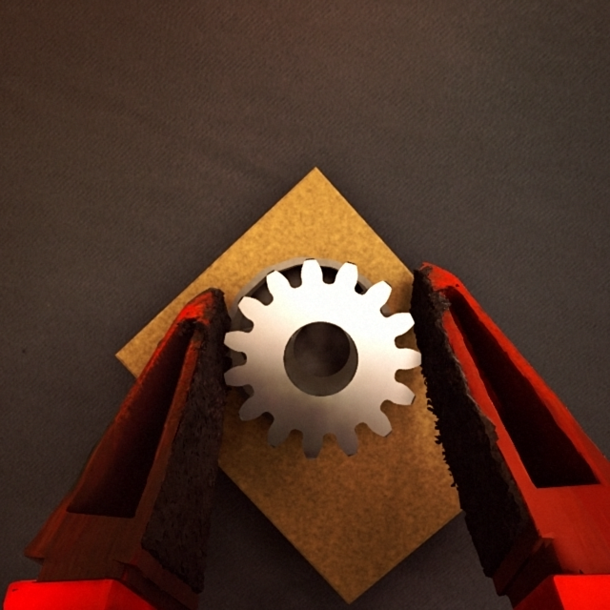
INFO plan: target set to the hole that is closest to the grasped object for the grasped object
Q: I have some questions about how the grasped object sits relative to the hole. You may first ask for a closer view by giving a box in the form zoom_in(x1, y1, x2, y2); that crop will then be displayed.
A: zoom_in(200, 190, 500, 490)
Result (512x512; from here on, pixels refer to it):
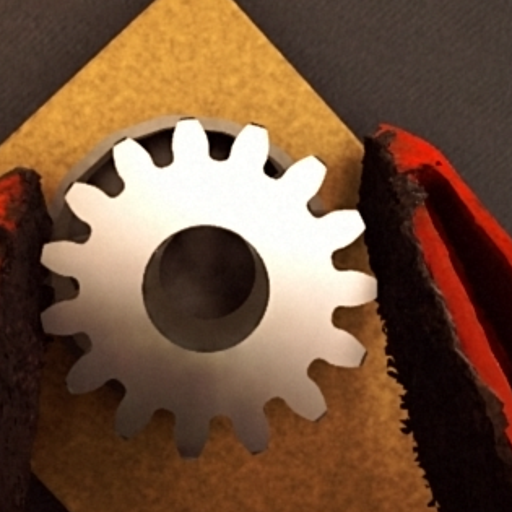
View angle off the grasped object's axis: 4.9 deg
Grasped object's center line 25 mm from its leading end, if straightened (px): (208, 306)

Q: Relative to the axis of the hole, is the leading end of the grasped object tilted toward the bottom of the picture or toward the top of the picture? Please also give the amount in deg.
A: Down, 5.0 deg

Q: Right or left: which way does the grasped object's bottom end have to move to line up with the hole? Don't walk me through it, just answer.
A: Left

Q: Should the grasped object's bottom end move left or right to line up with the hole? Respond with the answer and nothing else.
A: Left

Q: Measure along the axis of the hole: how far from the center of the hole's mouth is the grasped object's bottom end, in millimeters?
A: Unclear from nearly end-on: probably 0 to 11 mm. A side view would settle it.
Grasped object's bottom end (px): (207, 270)
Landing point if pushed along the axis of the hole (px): (207, 268)

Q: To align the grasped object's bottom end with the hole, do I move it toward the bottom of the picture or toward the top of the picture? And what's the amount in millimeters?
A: Up, 0.8 mm
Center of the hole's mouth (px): (185, 263)
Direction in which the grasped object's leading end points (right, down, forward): [0.05, 0.01, 1.00]
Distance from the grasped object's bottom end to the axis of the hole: 3.6 mm
